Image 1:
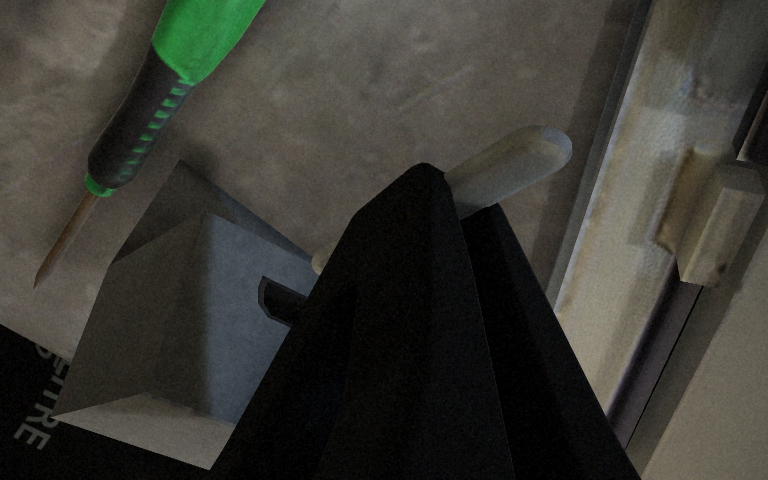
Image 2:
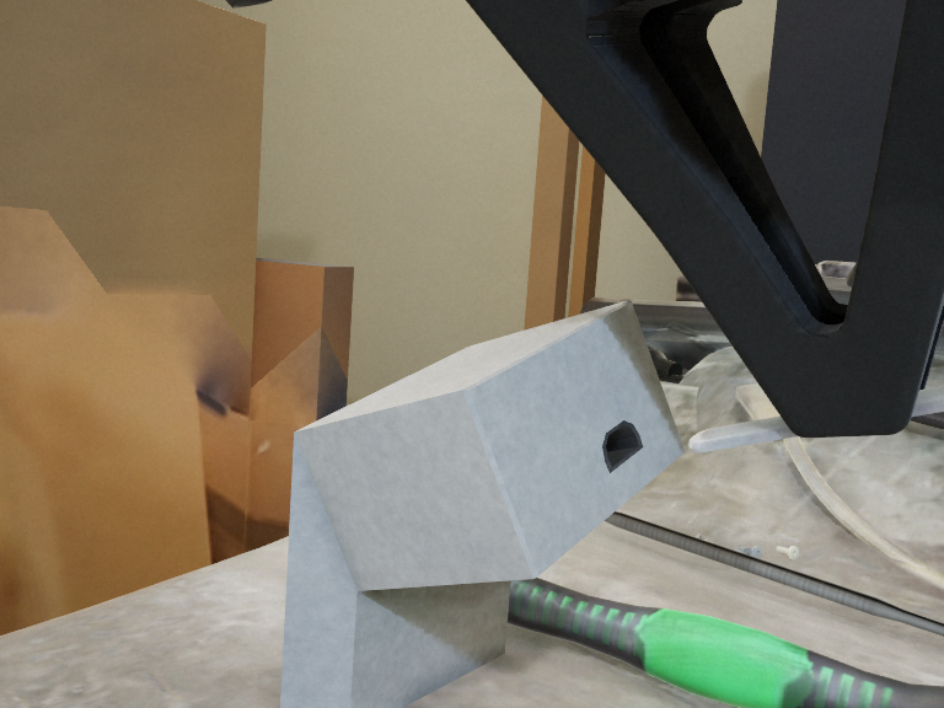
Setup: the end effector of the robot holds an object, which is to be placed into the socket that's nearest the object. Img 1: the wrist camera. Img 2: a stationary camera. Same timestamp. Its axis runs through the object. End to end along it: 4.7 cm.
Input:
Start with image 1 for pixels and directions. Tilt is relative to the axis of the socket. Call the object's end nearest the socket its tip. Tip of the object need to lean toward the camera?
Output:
Yes
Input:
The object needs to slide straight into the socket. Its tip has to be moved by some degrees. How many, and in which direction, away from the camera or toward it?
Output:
4 degrees, toward the camera.
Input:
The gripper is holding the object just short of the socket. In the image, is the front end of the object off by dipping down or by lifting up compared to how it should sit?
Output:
down
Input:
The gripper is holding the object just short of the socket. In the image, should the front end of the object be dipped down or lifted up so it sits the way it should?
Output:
up
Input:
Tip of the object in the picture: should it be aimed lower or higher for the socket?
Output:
higher
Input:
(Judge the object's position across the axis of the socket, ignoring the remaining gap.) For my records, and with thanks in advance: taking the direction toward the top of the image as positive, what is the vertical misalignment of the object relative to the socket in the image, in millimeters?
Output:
+2.6 mm
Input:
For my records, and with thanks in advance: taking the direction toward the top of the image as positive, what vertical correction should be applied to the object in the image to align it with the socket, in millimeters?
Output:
-2.6 mm
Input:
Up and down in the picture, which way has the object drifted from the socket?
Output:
Up
